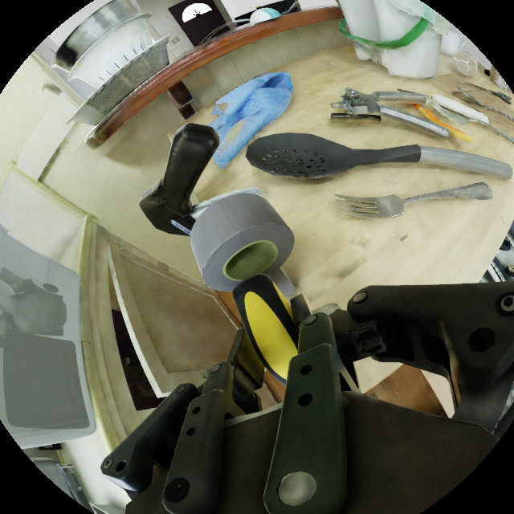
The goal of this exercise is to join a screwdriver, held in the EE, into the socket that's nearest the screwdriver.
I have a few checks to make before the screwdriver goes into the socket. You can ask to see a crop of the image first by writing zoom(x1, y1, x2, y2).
zoom(170, 190, 360, 380)
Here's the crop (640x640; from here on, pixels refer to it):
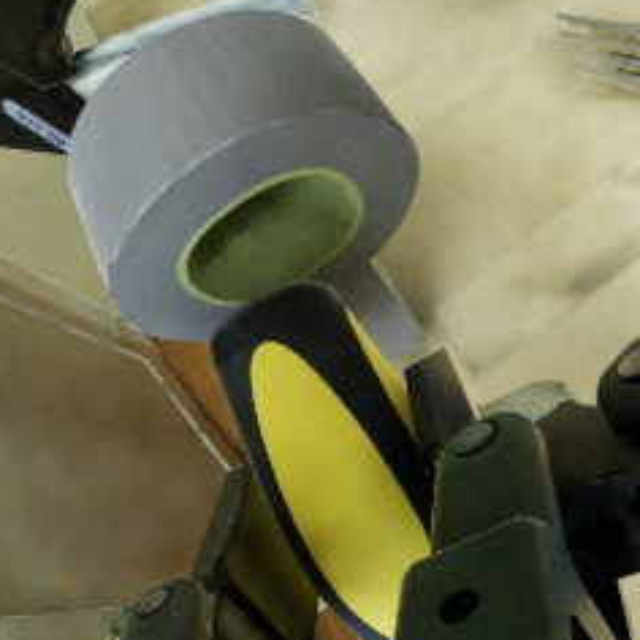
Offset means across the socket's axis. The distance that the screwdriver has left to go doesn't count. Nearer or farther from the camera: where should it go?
nearer
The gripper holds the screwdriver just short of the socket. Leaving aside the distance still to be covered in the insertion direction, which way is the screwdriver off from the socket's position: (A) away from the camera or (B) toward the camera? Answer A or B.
A
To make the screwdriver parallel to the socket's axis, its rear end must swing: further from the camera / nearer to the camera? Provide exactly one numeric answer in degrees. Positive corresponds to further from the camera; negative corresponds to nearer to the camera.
-16
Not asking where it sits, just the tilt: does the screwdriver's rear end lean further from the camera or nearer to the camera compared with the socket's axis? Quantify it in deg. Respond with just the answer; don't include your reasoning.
16° further
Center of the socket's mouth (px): [274, 243]
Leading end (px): [262, 301]
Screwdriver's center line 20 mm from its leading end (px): [318, 408]
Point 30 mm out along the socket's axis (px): [366, 405]
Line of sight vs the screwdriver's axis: 78°
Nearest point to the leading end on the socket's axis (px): [283, 258]
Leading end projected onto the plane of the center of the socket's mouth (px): [254, 286]
